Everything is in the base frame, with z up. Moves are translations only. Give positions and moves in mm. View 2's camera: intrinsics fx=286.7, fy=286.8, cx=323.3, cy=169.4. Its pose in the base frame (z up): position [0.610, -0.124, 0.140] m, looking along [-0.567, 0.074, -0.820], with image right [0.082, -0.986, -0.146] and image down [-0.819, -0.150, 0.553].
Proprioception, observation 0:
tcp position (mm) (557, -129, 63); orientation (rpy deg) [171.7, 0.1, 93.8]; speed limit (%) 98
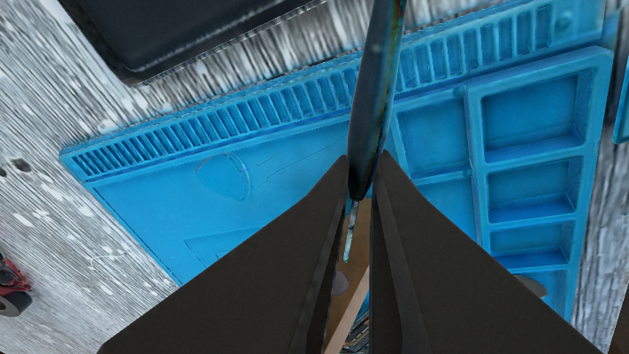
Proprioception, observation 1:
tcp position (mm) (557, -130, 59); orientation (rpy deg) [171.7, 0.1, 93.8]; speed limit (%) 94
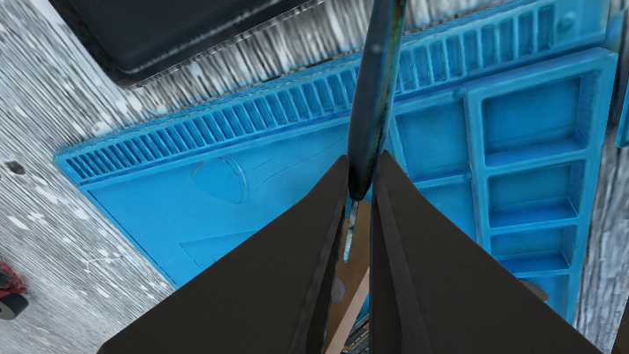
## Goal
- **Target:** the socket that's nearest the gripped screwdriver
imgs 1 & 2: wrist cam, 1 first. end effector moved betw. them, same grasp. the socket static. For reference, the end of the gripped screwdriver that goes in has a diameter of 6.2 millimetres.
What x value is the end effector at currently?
557 mm
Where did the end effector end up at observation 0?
(557, -129, 63)
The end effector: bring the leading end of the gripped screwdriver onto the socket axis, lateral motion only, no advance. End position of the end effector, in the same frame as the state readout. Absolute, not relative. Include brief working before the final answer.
Now at (557, -130, 59)
Move by (0, 4, 3)
x: 557 + 0 = 557
y: -130 + 4 = -126
z: 59 + 3 = 62
Answer: (557, -126, 62)
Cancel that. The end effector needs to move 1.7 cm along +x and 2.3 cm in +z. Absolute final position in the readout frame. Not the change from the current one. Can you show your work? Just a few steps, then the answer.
Now at (557, -130, 59)
Move by (17, 0, 23)
x: 557 + 17 = 574
y: -130 + 0 = -130
z: 59 + 23 = 82
Answer: (574, -130, 82)
